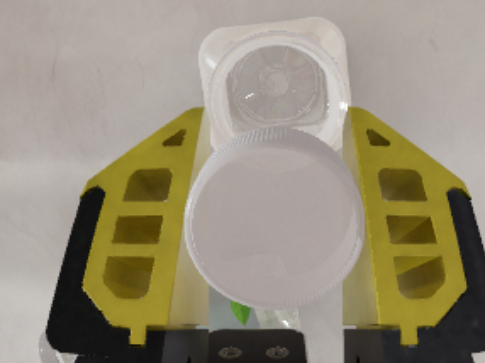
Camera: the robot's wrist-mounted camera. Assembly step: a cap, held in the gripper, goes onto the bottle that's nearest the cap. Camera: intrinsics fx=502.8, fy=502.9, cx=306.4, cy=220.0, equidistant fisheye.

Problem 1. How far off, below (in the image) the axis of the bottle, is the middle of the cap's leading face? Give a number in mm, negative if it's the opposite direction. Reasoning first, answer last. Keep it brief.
Leading end at (275, 208), bottle at (277, 105)
Gap along the axis ≈ 12.1 mm
Pushed straight on, it lands at (275, 195)
Its miss has a component of 90.8 px down in the image
Scale that way ≈ 3.78 px/mm
Offset = 90.8 / 3.78 = 24.0 mm
=> 24.0
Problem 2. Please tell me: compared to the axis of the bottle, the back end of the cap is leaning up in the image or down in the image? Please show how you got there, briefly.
Leading end at (275, 208)
10 mm back along its center line: (274, 223)
If it were straight, that would be at (275, 221)
The difference has a component of 1.8 px down in the image
At about 4.25 px/mm, that's 1.8 / 4.25 = 0.4 mm
Its back end leans asin(0.4 / 10) = 2° that way, so its leading end points up in the image
=> down
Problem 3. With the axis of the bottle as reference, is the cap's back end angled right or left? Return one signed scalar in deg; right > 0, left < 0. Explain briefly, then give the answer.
Leading end at (275, 208)
10 mm back along its center line: (274, 223)
If it were straight, that would be at (275, 221)
The difference has a component of 0.6 px left
At about 4.47 px/mm, that's 0.6 / 4.47 = 0.1 mm
Its back end leans asin(0.1 / 10) = 1° that way, so its leading end points right
=> -1
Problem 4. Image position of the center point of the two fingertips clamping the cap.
(276, 111)
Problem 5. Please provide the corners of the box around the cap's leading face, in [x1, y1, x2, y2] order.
[192, 126, 357, 282]
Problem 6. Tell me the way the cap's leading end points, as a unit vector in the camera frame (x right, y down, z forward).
[-0.05, -0.35, 0.94]
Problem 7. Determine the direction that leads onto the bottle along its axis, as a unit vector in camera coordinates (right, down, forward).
[-0.06, -0.31, 0.95]
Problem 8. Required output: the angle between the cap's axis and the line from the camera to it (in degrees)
19 degrees
